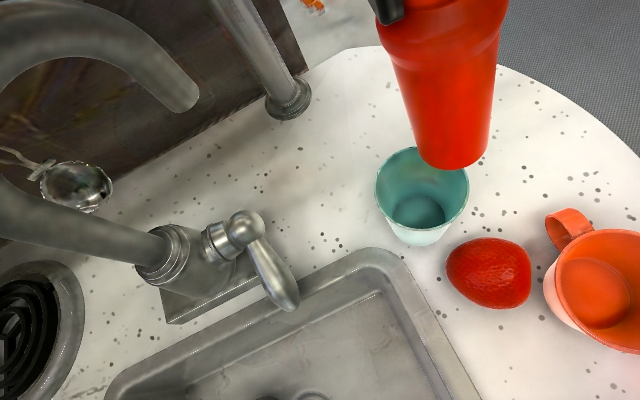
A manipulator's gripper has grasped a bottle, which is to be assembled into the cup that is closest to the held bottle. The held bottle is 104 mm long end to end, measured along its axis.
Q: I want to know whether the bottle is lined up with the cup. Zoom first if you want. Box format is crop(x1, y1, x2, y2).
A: crop(270, 0, 640, 370)
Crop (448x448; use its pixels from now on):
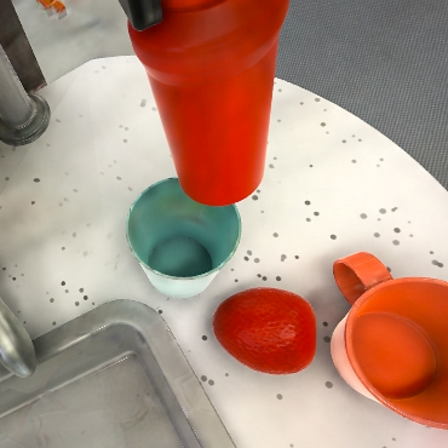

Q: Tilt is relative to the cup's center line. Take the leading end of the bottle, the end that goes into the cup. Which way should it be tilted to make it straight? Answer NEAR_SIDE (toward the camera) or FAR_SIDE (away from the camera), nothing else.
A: FAR_SIDE

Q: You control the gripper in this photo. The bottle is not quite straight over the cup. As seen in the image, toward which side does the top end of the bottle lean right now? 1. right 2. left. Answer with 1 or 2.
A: 2

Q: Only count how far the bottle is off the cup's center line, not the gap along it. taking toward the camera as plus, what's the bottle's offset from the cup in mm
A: -16.8 mm

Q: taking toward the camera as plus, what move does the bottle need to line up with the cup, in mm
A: +16.8 mm

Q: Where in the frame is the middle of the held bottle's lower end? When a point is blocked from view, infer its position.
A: (220, 174)

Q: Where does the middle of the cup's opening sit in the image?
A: (181, 225)

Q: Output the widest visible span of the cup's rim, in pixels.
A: 110 px

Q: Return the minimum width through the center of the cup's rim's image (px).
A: 98 px

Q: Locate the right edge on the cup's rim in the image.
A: (238, 232)

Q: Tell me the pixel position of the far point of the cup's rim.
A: (188, 178)

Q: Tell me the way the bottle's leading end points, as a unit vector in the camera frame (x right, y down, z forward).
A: [0.39, 0.44, 0.81]

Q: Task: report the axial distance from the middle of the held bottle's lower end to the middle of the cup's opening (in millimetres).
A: 17.4 mm

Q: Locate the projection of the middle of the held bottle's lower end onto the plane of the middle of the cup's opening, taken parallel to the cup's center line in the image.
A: (215, 193)

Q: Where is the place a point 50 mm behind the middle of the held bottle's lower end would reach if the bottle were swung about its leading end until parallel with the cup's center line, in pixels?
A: (238, 89)
